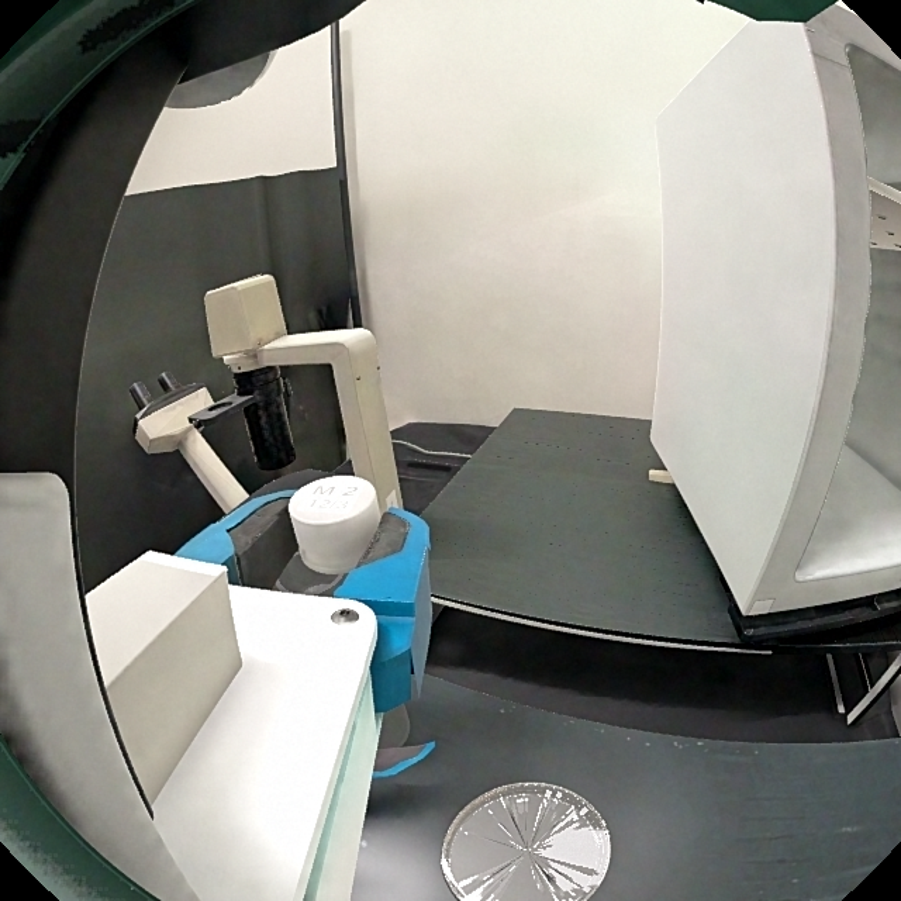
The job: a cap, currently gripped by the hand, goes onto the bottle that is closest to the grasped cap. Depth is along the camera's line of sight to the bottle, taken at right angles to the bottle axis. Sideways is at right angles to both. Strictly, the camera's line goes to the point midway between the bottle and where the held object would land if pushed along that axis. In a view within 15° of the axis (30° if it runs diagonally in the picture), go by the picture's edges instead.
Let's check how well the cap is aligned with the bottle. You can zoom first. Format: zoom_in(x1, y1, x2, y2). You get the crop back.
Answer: zoom_in(250, 420, 470, 640)
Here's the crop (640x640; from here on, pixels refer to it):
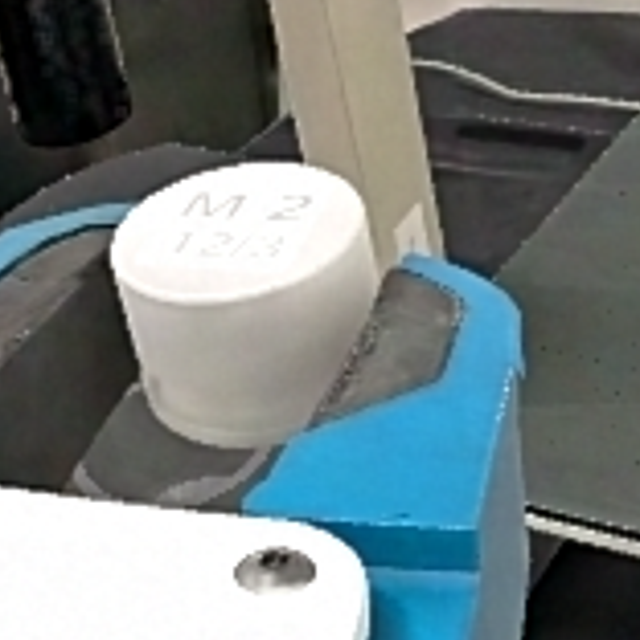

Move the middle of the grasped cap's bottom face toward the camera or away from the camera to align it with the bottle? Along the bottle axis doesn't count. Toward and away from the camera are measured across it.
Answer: toward

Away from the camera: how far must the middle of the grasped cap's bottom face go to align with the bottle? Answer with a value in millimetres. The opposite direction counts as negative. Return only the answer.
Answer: -5.8
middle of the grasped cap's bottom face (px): (268, 363)
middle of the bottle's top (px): (172, 436)
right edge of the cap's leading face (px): (388, 330)
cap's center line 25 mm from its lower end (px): (238, 234)
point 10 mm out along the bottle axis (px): (155, 388)
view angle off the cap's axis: 54°
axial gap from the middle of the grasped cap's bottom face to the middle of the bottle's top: 4.6 mm
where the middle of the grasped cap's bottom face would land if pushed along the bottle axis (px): (274, 385)
